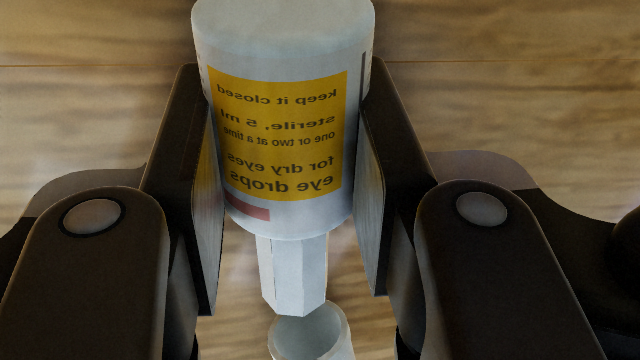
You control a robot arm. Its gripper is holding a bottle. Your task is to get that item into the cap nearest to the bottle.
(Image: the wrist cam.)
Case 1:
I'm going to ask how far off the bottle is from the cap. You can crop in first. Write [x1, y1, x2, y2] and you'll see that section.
[90, 10, 440, 360]
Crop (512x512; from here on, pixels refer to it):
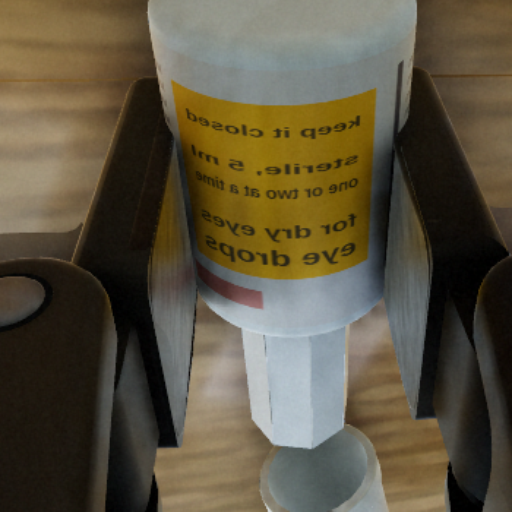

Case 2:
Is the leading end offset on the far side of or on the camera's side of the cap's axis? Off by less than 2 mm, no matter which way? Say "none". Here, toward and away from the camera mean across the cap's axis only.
Far side

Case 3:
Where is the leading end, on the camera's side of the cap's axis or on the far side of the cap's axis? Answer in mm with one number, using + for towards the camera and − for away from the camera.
-2.8

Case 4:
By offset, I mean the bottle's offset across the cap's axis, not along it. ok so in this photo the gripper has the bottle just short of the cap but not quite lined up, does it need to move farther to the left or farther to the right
farther to the left

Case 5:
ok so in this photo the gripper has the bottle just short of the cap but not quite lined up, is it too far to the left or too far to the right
too far to the right

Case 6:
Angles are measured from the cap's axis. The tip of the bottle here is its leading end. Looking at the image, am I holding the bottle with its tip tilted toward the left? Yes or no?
Yes

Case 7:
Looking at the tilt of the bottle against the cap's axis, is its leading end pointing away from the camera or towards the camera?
Away

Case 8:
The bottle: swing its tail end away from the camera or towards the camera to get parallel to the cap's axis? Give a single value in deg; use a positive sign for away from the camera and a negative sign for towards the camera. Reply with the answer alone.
9
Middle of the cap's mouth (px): (317, 468)
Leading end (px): (300, 407)
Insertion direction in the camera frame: [0.22, 0.79, 0.57]
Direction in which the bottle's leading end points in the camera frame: [-0.01, 0.76, 0.65]

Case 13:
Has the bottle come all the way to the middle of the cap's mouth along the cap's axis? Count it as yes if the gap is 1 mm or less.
No
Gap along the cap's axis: 11.3 mm
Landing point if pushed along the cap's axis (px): (317, 453)
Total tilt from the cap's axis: 14°
